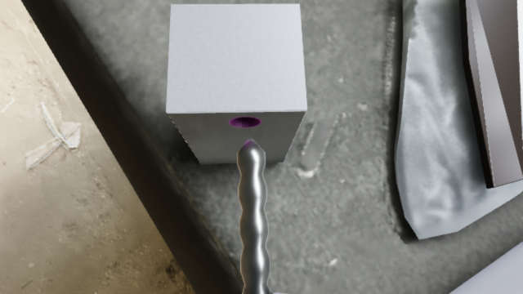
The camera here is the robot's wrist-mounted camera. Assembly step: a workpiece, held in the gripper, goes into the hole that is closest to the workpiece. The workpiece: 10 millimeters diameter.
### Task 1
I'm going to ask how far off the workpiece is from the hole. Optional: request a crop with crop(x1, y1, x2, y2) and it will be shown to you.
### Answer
crop(170, 50, 350, 230)
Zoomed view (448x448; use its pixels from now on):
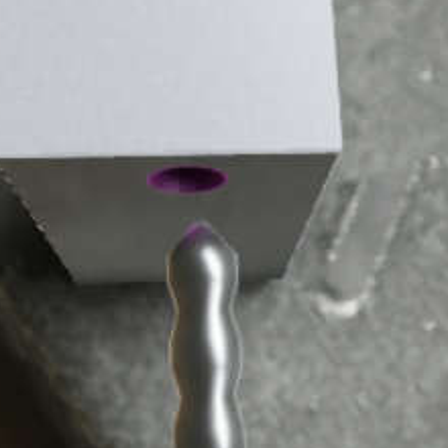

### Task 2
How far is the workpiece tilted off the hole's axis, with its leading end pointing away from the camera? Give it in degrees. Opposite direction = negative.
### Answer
-5

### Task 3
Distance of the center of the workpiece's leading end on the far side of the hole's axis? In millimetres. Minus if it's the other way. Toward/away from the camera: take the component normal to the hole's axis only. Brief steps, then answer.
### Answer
Leading end at x=200, y=214, hole at x=187, y=180
Gap along the axis ≈ 7.9 mm
Pushed straight in, it lands at x=199, y=163
Its miss has a component of 16.4 px nearer to the camera
Scale that way ≈ 2.27 px/mm
Offset = 16.4 / 2.27 = 7.2 mm
Answer: -7.2

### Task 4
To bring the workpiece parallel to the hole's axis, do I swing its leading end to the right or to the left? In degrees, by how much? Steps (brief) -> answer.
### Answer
Leading end at x=200, y=214
30 mm back along its center line: x=208, y=426
If it were straight, that would be at x=205, y=426
The difference has a component of 3.2 px to the right
At about 7.36 px/mm, that's 3.2 / 7.36 = 0.4 mm
Its back end leans asin(0.4 / 30) = 1° that way, so its leading end points to the left
Answer: Right, 1 deg

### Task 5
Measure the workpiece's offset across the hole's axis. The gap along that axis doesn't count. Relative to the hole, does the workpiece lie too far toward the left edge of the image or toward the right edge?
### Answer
It lies too far toward the right edge.
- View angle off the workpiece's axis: 77 deg
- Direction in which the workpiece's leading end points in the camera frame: [-0.04, -0.98, 0.18]
